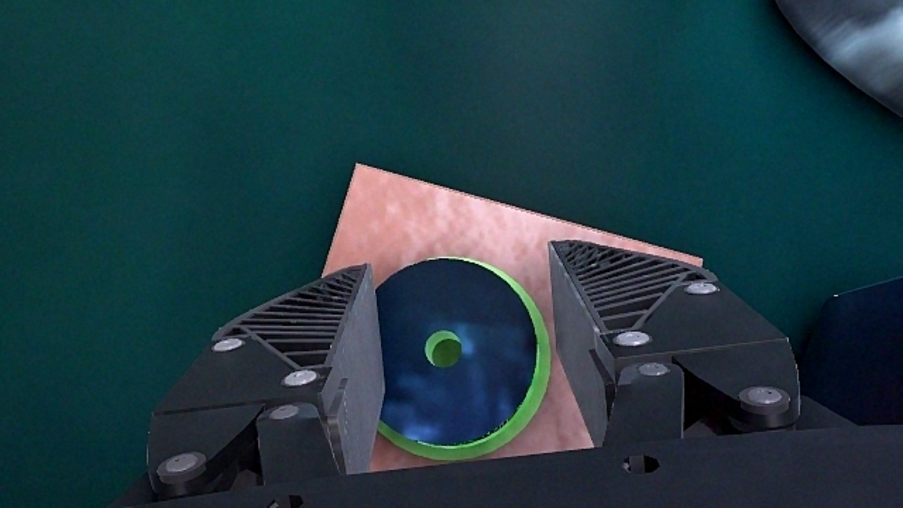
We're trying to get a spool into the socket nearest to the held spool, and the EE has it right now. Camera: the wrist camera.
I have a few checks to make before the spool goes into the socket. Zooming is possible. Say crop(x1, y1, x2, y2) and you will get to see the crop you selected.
crop(290, 198, 600, 508)
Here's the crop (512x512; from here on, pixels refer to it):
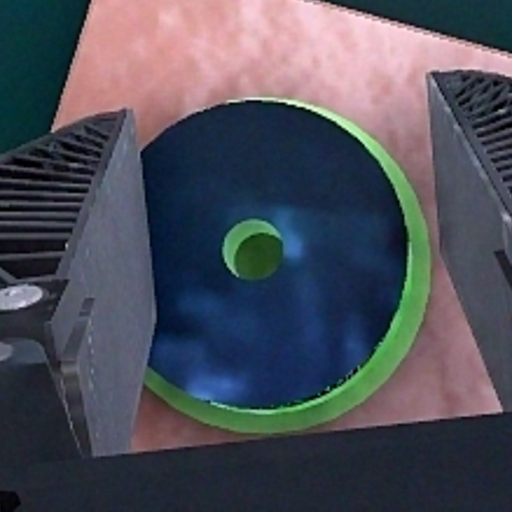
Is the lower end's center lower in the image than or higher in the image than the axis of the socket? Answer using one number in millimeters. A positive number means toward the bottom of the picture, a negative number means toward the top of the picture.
0
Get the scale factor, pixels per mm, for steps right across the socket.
6.9
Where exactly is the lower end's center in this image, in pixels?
(262, 260)
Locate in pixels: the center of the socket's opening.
(264, 261)
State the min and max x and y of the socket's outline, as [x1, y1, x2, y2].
[117, 117, 411, 412]
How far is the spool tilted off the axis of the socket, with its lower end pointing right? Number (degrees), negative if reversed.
7
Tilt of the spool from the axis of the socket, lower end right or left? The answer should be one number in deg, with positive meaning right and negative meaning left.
7
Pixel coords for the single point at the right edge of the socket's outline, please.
(412, 262)
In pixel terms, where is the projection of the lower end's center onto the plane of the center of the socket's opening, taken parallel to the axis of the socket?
(260, 262)
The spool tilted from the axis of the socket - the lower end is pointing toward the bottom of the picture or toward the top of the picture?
down
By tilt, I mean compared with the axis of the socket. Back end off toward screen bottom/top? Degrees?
Toward screen top, 3°
